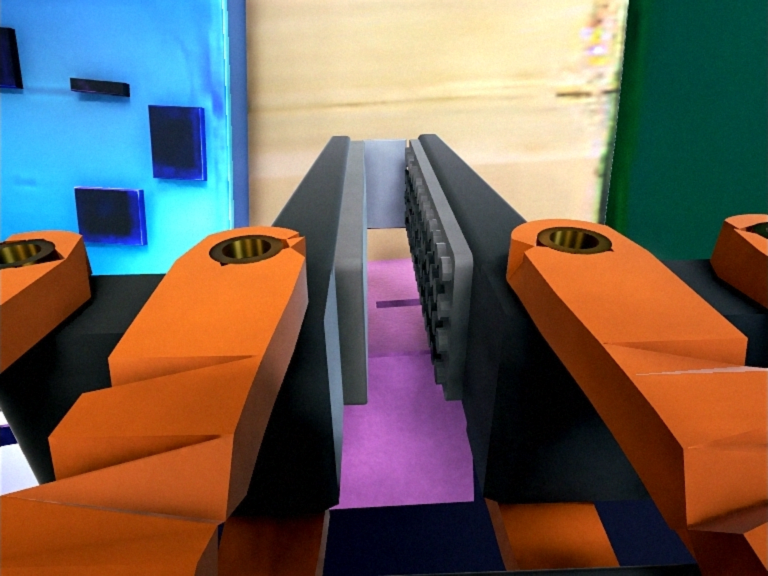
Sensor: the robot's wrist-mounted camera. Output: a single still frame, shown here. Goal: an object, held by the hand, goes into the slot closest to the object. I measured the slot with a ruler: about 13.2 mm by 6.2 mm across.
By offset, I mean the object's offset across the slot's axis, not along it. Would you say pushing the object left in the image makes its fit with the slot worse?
Yes

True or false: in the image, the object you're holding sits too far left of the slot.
True

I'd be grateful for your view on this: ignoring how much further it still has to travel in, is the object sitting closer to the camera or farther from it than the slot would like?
closer

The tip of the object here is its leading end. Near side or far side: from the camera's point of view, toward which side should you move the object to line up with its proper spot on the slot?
Far side

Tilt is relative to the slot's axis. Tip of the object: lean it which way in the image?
Right
